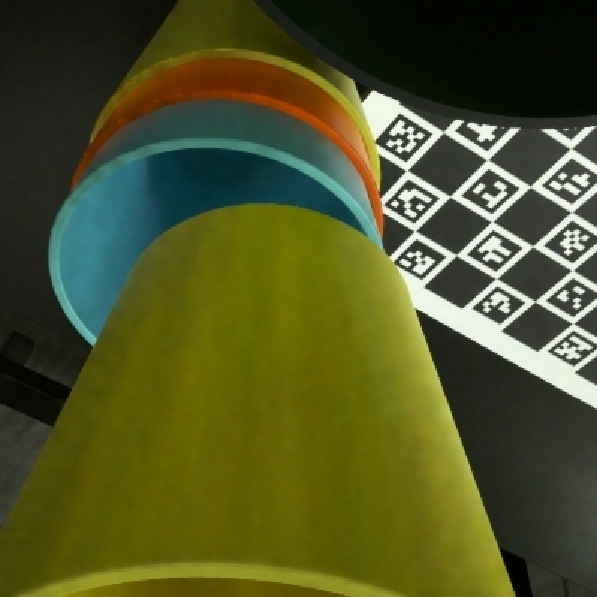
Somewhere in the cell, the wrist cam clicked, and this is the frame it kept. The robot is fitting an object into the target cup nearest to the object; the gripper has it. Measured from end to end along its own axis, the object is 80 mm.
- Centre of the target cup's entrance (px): [215, 281]
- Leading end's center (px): [266, 317]
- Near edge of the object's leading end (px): [281, 200]
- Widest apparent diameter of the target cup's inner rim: 319 px
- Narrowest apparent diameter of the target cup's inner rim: 238 px
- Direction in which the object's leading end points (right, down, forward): [0.07, -0.53, 0.84]
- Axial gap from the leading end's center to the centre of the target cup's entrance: 0.0225 m
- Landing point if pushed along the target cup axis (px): [271, 245]
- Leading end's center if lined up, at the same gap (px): [205, 353]
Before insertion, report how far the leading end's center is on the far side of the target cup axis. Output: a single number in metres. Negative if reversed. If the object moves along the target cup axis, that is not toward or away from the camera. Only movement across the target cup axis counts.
-0.0123
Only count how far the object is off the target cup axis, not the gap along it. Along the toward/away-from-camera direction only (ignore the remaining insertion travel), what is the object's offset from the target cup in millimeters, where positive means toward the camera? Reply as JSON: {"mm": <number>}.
{"mm": 12.3}
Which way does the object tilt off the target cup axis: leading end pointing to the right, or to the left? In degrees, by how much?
0°
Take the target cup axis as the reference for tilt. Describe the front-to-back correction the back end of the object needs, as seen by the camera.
Leaning away from the camera
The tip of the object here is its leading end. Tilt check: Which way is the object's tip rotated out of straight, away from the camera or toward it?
The tip is rotated 2° away from the camera.
